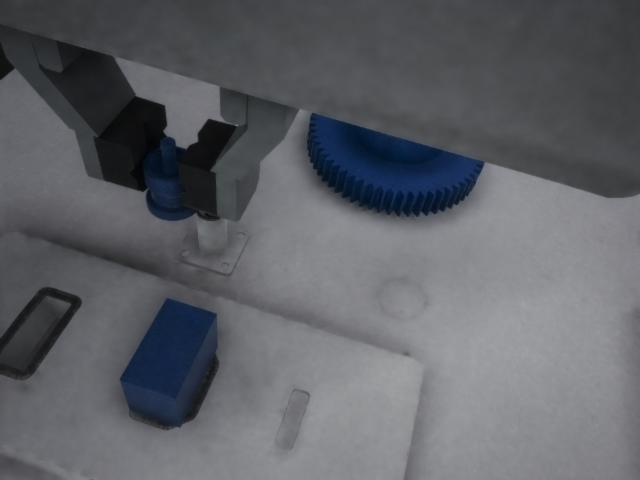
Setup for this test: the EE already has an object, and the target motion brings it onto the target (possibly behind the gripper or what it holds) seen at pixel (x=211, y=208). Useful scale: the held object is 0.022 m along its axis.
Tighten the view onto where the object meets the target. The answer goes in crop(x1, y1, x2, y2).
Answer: crop(60, 100, 250, 290)
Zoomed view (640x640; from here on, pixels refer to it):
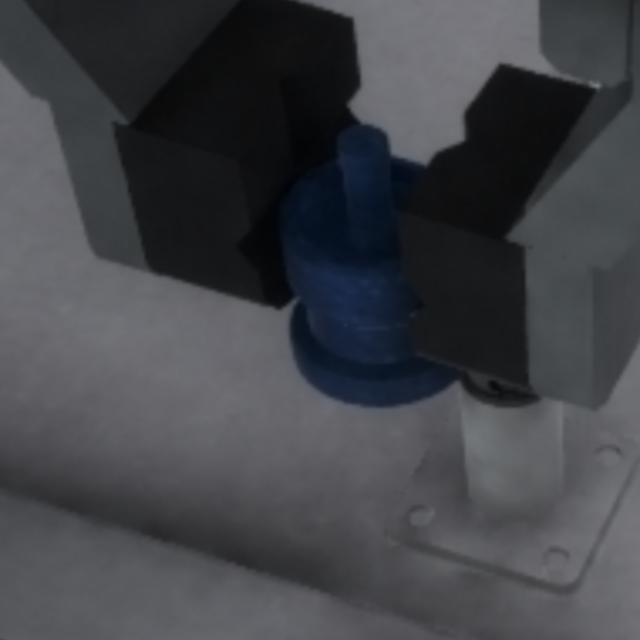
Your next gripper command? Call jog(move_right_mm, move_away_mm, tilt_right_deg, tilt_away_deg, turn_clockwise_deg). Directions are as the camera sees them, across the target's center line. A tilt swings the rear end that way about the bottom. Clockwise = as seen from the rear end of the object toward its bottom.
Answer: jog(9.7, -2.8, 0, 0, 0)
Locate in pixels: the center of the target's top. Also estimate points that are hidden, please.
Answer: (509, 364)
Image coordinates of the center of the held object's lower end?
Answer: (385, 346)
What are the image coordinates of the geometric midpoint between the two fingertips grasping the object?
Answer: (393, 292)
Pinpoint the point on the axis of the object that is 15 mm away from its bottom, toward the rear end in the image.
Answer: (369, 209)
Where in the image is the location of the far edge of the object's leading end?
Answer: (382, 283)
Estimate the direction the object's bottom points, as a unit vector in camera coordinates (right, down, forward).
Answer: [-0.12, 0.63, 0.76]
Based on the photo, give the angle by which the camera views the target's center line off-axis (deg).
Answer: 42.7
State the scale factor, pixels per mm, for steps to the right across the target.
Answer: 12.5
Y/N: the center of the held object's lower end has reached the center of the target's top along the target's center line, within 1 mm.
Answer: Yes
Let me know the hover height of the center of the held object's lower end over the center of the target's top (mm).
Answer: 0.1
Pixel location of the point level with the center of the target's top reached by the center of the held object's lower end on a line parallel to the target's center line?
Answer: (385, 347)
